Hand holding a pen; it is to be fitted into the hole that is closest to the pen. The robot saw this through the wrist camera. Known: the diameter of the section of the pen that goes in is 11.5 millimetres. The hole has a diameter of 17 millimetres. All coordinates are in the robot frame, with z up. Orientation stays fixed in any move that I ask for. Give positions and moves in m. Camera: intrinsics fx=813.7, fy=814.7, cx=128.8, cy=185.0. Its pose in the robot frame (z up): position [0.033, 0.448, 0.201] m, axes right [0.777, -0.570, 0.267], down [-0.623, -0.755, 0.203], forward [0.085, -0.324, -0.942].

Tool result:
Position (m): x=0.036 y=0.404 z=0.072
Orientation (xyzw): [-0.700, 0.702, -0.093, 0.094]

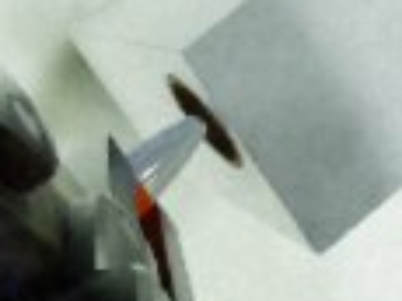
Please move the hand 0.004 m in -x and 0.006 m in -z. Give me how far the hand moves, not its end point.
x=-0.004 y=0.000 z=-0.006
